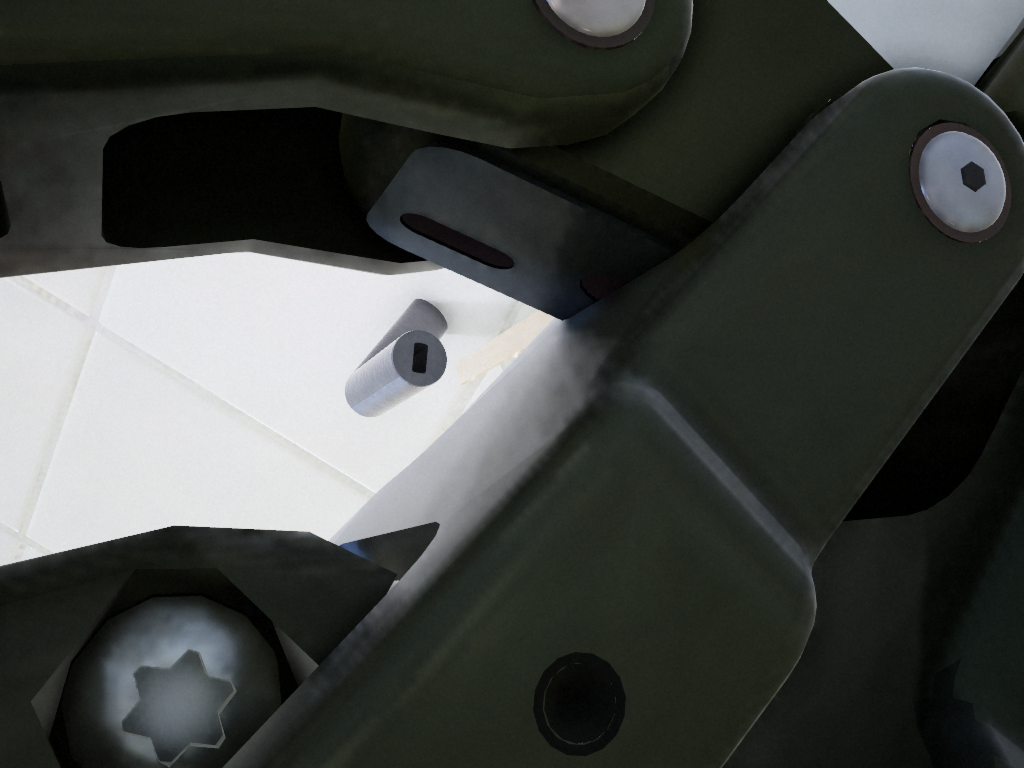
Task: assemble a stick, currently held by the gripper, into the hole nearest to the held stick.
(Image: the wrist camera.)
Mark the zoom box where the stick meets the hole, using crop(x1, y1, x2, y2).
crop(360, 290, 530, 460)
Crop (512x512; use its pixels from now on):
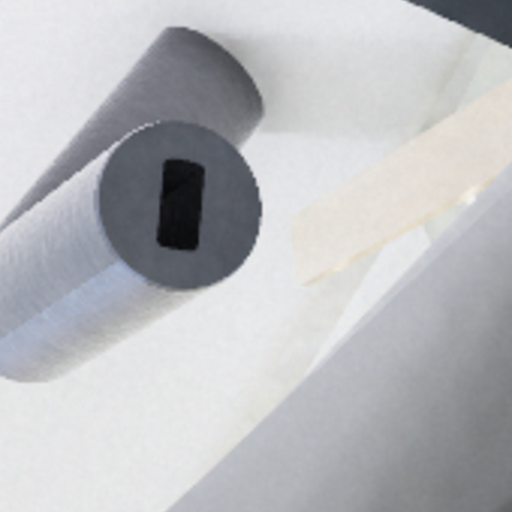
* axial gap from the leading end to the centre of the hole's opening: 24 mm
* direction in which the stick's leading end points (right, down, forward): [-0.35, 0.17, 0.92]
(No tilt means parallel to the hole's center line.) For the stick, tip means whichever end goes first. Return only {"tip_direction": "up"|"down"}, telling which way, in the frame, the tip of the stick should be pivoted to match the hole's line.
{"tip_direction": "down"}
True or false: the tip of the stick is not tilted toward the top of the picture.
False
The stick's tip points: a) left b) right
b
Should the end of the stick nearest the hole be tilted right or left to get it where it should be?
left
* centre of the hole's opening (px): (181, 204)
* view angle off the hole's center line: 23°
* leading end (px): (301, 250)
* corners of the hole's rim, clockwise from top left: (164, 156), (205, 163), (197, 253), (156, 246)
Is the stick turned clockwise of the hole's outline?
No.
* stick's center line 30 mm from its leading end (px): (462, 155)
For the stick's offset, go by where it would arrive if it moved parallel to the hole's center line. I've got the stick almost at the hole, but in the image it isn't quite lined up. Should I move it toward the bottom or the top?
top
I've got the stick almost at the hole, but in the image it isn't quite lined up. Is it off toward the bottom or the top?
bottom
